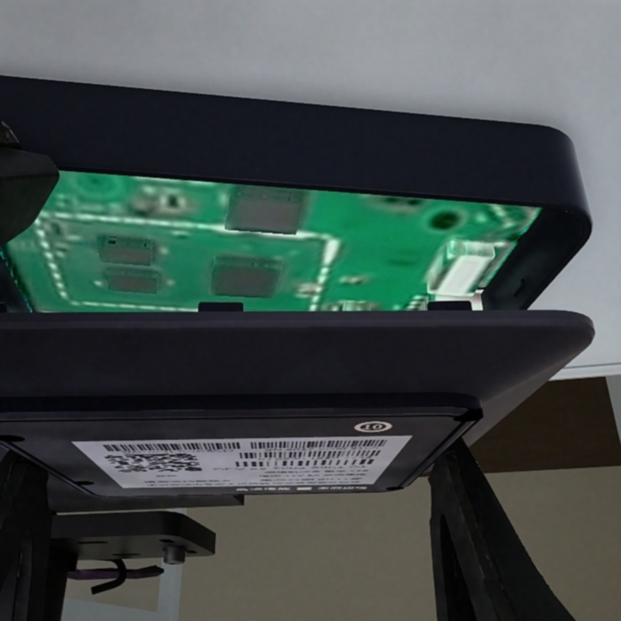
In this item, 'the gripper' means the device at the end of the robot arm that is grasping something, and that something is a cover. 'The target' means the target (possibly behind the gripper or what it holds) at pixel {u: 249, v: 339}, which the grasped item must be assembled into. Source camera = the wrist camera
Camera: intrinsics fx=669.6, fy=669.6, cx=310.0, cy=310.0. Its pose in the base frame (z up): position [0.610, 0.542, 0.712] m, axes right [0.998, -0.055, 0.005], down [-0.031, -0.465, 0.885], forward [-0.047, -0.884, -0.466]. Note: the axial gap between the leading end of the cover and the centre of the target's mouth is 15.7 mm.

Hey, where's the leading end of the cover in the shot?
(241, 404)
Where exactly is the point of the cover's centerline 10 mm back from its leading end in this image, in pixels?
(240, 453)
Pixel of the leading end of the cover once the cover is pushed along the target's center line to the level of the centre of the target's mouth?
(244, 336)
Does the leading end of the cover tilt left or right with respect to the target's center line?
Left
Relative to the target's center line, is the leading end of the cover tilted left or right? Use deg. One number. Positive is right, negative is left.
-2
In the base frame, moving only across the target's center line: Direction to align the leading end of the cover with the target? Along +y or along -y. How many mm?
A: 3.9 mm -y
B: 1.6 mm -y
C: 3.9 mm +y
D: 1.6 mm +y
B
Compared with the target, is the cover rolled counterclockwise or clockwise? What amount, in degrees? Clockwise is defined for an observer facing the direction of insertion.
5 deg counterclockwise
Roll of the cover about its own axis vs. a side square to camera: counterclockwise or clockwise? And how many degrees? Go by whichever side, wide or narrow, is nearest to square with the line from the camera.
3 deg counterclockwise
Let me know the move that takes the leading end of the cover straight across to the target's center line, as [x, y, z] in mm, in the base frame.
[1.0, -1.6, 0.0]
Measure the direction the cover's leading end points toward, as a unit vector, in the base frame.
[-0.02, 0.07, -1.00]
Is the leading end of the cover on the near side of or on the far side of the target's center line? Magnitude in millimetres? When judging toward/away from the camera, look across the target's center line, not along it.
1.4 mm to the near side
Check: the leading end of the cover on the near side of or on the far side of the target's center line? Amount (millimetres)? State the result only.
1.4 mm to the near side
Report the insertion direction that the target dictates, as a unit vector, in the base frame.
[0.00, 0.00, -1.00]
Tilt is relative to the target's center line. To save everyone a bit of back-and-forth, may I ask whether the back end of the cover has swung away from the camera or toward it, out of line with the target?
Away
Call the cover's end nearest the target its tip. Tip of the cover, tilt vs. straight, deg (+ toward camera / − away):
4°
